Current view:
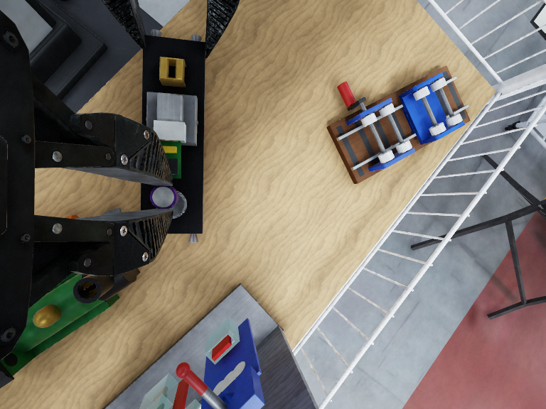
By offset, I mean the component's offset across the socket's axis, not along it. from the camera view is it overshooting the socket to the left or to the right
to the left

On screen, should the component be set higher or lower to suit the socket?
lower

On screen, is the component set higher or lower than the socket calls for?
higher
